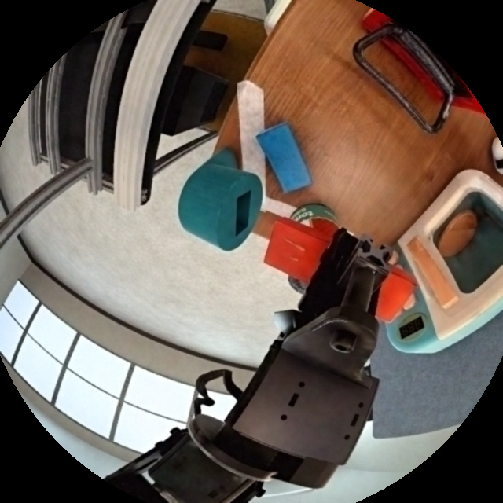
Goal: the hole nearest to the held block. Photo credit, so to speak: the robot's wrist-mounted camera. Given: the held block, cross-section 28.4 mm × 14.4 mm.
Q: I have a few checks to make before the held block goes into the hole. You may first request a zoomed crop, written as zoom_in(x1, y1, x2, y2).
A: zoom_in(90, 50, 400, 360)
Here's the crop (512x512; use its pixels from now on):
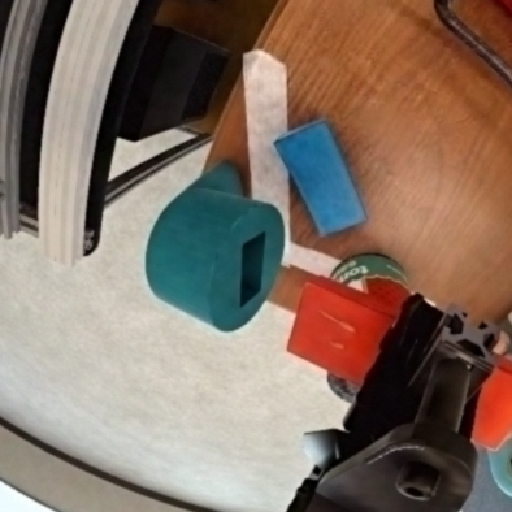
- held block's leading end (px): (302, 312)
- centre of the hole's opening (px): (252, 270)
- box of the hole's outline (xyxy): [240, 230, 265, 308]
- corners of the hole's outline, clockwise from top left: (242, 244), (265, 230), (260, 290), (240, 308)
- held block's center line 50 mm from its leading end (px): (428, 369)
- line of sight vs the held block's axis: 73°
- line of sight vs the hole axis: 63°
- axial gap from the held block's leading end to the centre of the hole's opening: 28.9 mm
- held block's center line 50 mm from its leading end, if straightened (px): (427, 368)
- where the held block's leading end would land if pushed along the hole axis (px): (238, 285)

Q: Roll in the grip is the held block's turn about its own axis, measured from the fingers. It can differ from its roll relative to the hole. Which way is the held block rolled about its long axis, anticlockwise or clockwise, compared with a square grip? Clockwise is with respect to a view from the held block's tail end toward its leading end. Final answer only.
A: clockwise

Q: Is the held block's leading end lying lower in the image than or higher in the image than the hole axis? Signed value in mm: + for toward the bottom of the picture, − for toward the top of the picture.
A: 8.0

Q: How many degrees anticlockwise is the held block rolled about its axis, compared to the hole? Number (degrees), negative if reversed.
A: -17

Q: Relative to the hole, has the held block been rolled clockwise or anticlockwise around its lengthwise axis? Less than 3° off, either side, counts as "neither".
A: clockwise

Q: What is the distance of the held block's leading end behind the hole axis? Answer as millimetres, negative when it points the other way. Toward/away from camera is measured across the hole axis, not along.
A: -6.3

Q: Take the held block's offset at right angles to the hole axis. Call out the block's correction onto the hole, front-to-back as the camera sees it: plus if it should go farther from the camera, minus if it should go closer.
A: +6.3 mm

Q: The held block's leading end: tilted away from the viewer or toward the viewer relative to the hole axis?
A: away
